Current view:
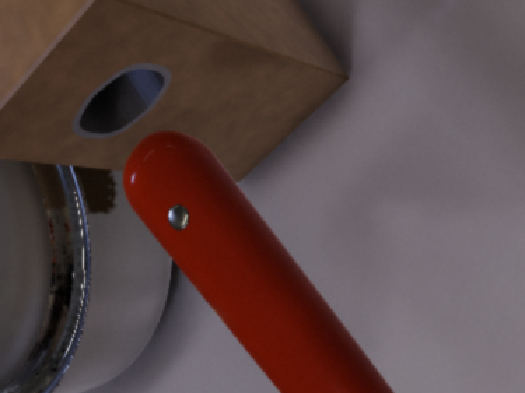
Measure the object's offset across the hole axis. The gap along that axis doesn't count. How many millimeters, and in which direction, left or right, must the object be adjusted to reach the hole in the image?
1 mm, right
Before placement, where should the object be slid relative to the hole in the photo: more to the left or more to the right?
It should be slid more to the right.
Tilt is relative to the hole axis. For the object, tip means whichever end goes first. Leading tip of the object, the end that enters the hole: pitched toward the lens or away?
Away
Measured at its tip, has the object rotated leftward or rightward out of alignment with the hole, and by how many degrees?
Leftward, 5°
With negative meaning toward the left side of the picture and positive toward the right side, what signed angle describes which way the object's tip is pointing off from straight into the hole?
-5°
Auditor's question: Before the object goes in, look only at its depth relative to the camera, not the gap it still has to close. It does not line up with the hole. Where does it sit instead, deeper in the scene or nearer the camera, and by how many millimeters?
Nearer the camera, 8 mm
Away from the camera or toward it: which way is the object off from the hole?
toward
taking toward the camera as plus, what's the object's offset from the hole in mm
+8 mm
